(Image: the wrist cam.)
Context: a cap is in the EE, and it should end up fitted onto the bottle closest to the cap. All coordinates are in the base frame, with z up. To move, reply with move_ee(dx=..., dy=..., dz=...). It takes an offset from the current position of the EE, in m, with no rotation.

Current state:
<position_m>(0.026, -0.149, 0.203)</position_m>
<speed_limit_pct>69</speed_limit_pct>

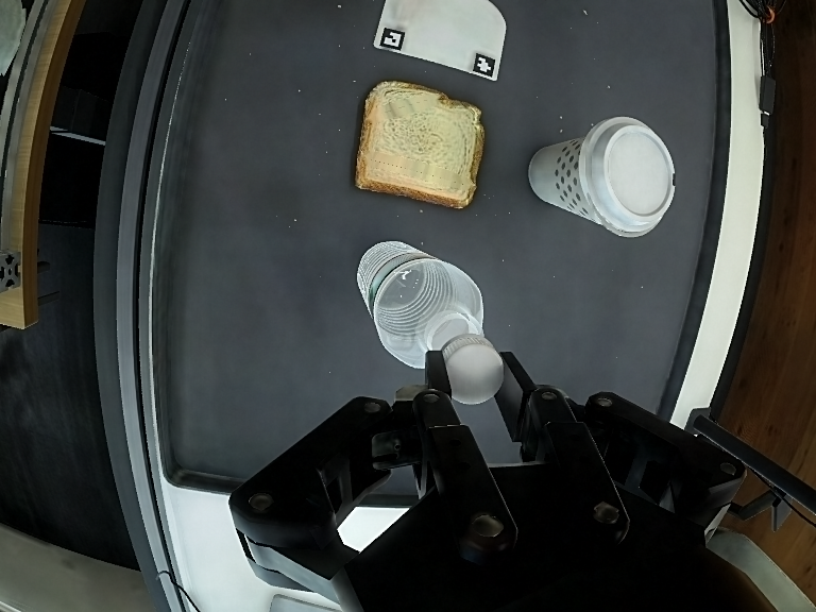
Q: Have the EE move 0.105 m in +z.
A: move_ee(dx=0.000, dy=0.000, dz=0.105)
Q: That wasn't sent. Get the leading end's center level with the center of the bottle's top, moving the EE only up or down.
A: move_ee(dx=0.000, dy=0.000, dz=-0.006)
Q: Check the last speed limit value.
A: 69%
